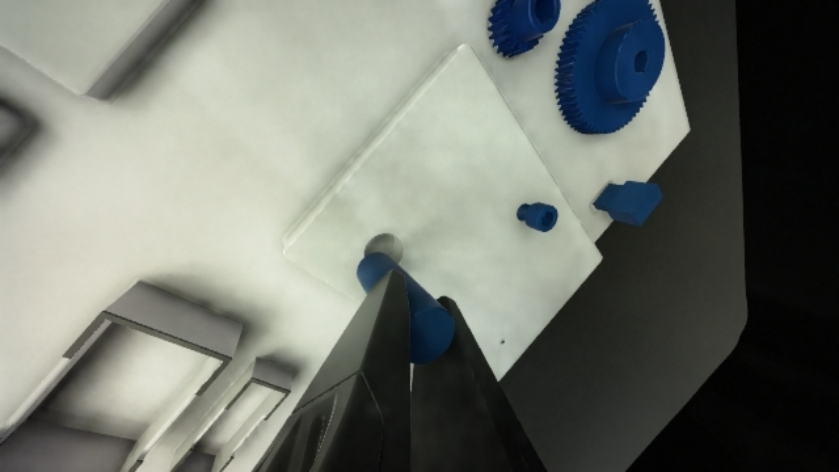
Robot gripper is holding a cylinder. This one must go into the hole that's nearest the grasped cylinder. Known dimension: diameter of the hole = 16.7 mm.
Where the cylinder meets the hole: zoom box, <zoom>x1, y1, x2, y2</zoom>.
<zoom>260, 180, 480, 400</zoom>
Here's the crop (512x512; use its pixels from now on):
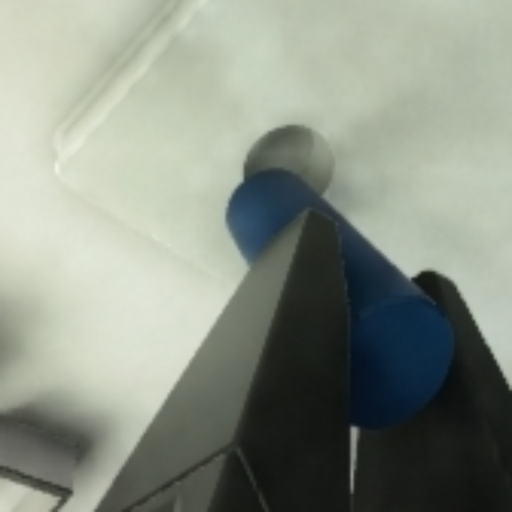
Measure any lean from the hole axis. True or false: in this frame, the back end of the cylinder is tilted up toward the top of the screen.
True
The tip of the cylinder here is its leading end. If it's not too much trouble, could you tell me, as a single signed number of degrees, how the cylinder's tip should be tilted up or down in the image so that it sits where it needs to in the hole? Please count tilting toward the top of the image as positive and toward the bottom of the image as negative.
+4°
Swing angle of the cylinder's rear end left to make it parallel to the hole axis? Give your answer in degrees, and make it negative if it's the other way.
3
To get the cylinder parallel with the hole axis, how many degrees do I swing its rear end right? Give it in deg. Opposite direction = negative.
-3
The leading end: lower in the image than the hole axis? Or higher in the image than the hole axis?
Lower
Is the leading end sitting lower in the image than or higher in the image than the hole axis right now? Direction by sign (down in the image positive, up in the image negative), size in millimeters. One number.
6
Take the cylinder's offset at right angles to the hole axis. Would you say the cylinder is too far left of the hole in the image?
Yes
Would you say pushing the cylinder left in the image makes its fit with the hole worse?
Yes
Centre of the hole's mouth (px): (290, 170)
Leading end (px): (270, 211)
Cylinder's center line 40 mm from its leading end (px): (359, 323)
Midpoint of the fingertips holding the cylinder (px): (346, 257)
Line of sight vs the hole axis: 26°
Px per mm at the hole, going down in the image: 5.1
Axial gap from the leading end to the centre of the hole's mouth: 3 mm
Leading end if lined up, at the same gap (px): (294, 175)
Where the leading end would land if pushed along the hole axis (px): (267, 204)
